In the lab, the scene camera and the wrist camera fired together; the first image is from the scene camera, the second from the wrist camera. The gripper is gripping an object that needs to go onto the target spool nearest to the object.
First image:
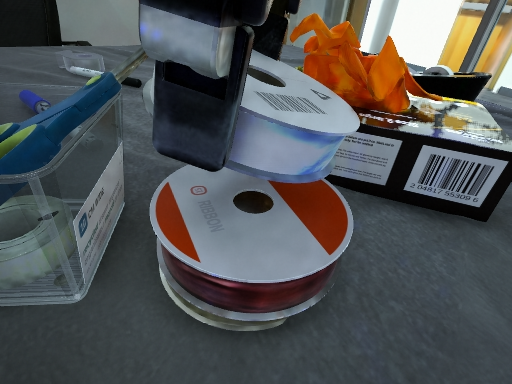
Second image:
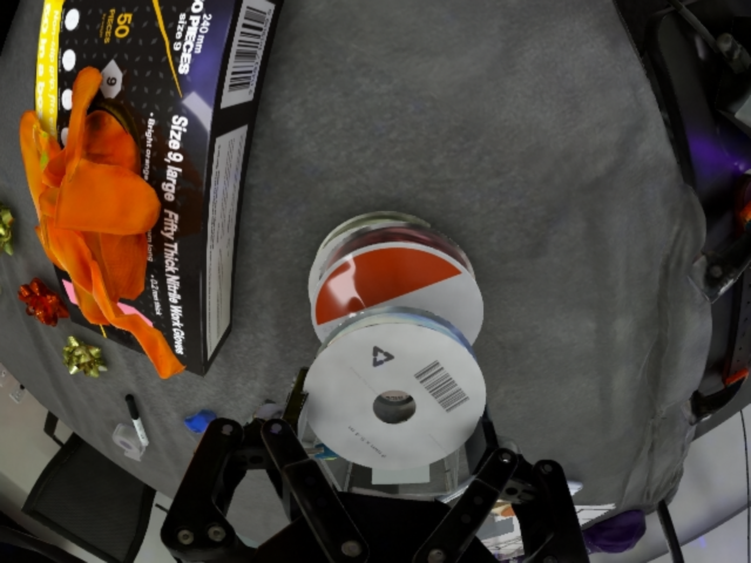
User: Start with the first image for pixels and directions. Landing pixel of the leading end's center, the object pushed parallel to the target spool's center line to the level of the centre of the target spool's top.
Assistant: [240, 198]
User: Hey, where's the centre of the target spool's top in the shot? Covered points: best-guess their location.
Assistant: [253, 200]
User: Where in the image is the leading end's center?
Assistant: [246, 120]
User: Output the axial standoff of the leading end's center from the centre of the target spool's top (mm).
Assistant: 40.8 mm
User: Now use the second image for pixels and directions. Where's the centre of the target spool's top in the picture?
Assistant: [397, 321]
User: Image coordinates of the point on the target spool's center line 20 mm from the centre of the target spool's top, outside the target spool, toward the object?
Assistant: [396, 345]
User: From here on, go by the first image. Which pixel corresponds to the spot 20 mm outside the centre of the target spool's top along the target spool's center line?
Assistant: [256, 165]
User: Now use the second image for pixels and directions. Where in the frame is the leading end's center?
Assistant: [395, 384]
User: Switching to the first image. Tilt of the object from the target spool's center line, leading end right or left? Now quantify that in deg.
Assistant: Left, 16°
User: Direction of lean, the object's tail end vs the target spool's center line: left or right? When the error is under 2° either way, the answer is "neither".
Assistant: Right
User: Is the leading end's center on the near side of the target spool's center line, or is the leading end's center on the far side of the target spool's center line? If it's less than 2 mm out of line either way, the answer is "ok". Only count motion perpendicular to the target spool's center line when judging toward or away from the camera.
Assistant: ok
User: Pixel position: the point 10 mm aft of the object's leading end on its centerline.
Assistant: [254, 98]
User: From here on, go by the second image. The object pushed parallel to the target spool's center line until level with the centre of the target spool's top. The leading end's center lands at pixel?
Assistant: [396, 330]
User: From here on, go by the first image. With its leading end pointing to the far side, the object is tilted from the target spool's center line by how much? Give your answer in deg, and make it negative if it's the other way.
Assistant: 1
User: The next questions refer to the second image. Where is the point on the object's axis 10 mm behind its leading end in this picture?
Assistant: [395, 395]
